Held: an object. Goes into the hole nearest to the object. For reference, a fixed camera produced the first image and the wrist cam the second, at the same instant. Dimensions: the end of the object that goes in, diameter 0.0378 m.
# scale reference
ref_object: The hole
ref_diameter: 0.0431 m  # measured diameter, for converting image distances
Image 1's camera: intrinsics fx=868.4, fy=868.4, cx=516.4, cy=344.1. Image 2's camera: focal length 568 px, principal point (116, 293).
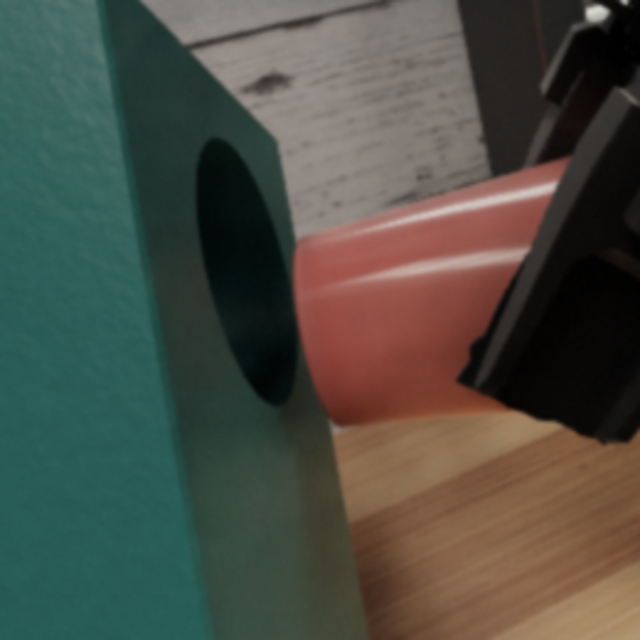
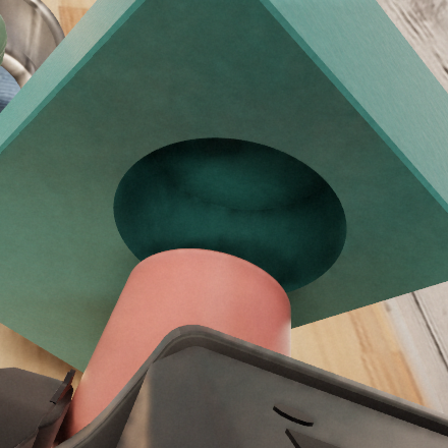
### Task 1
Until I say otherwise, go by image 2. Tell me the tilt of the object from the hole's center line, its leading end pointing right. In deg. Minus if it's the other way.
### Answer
+0.4
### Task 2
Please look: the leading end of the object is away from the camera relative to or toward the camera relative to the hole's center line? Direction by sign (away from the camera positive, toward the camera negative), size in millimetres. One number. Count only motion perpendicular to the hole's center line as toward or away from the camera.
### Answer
+13
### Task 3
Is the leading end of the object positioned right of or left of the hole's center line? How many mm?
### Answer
0 mm
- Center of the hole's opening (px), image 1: (253, 273)
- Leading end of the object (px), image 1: (322, 332)
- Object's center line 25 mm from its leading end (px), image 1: (468, 304)
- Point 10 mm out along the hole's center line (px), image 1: (314, 261)
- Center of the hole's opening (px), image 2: (223, 230)
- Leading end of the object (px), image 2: (206, 300)
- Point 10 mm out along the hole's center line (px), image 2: (214, 271)
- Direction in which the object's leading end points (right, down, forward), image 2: [0.27, -0.80, 0.54]
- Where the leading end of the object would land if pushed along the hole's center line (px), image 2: (213, 271)
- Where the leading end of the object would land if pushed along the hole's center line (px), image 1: (279, 341)
